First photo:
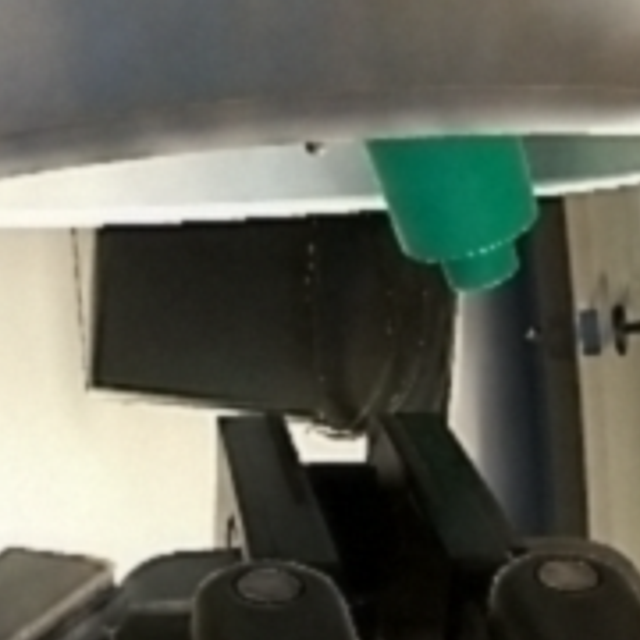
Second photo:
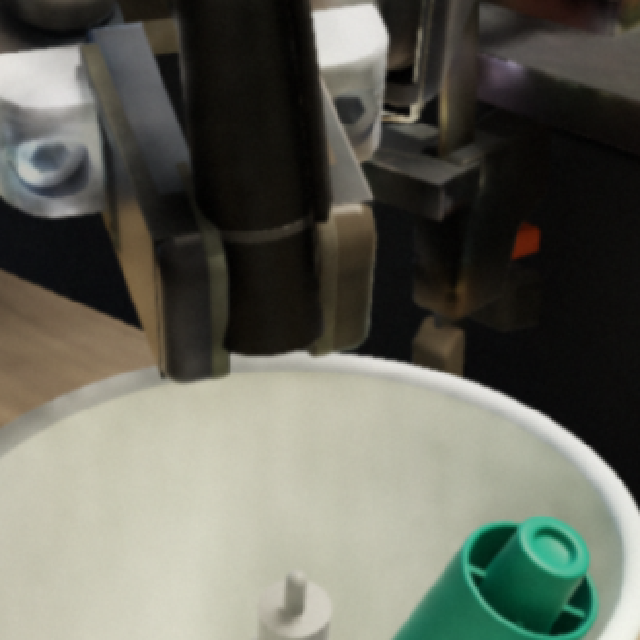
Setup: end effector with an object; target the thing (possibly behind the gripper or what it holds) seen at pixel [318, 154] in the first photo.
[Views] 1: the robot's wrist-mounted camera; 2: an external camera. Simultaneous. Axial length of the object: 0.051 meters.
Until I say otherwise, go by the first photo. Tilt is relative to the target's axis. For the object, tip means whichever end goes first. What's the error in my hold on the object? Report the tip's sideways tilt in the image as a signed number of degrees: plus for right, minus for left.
3°
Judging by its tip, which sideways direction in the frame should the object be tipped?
Left
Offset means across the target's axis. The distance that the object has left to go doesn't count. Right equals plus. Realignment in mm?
2.1 mm
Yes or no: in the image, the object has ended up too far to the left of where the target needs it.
Yes
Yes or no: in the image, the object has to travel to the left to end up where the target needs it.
No
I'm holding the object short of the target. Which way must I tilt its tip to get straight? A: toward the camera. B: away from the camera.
A
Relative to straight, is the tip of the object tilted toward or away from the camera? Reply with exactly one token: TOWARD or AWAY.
AWAY
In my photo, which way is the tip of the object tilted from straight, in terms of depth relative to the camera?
Away from the camera
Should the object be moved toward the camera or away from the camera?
away from the camera
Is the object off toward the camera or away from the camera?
toward the camera
